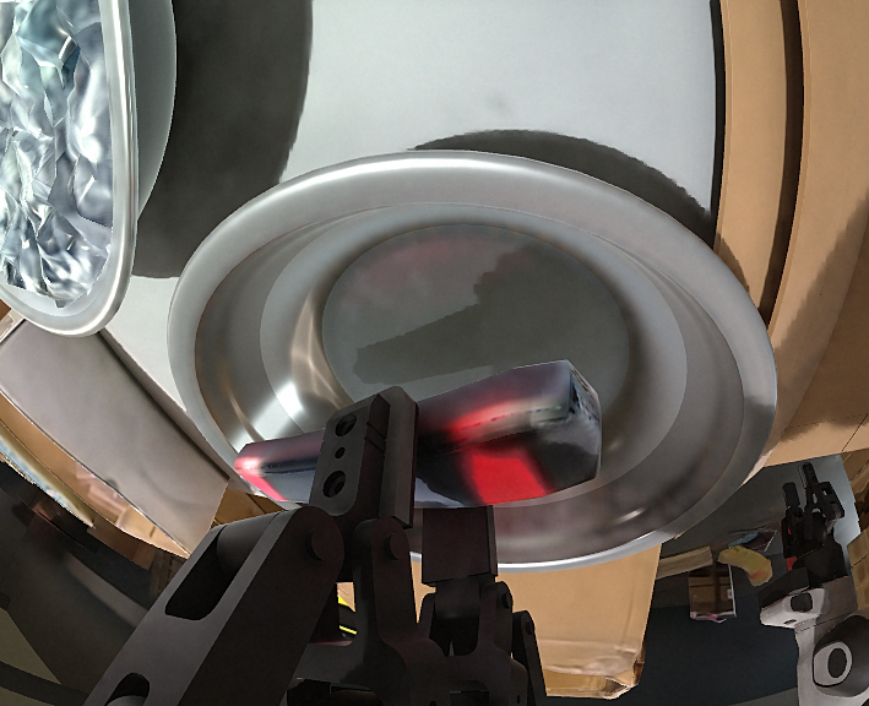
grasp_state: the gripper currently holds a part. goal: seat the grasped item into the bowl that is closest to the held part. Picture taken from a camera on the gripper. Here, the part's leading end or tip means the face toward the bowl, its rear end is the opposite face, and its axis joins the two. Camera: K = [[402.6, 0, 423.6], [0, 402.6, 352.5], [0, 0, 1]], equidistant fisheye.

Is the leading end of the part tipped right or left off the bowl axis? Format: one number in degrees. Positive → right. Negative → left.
+1
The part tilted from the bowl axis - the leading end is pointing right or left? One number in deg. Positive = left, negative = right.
-1
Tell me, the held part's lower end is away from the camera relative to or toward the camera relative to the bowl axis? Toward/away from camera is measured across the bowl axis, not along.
toward
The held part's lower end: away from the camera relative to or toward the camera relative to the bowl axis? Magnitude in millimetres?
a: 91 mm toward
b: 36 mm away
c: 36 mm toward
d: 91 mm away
c
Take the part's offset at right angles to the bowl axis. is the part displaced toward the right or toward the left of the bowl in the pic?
toward the left
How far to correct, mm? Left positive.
-24 mm
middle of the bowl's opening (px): (450, 485)
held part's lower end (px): (393, 443)
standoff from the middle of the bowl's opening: 8 mm
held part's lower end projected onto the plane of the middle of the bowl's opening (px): (398, 425)
